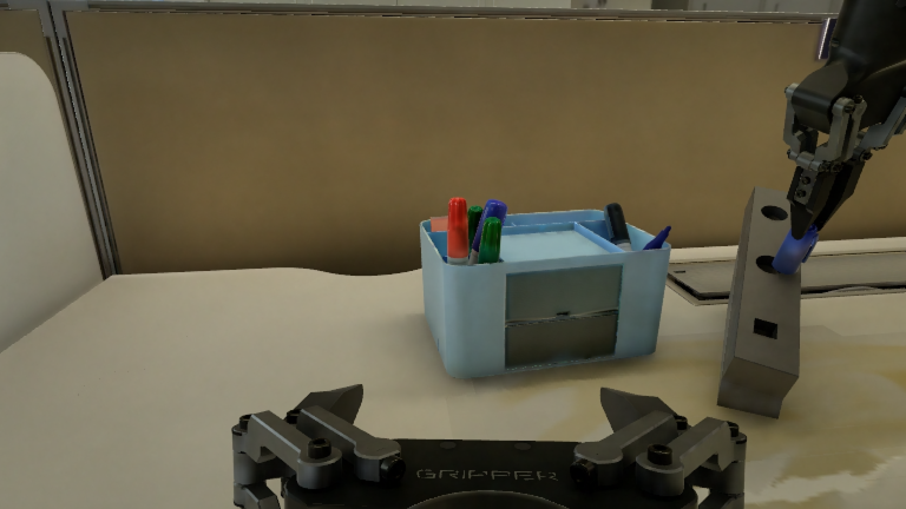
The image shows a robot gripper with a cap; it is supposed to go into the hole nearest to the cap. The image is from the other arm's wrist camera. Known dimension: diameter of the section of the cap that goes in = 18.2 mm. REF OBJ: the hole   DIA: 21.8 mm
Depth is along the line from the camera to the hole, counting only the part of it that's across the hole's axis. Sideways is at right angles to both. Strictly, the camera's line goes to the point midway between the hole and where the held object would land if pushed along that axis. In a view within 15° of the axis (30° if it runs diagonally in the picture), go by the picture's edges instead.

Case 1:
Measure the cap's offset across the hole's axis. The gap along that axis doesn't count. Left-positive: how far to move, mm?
10 mm
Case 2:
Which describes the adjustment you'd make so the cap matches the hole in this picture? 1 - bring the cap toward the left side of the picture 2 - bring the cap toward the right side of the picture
1
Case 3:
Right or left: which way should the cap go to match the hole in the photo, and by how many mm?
Left, 10 mm
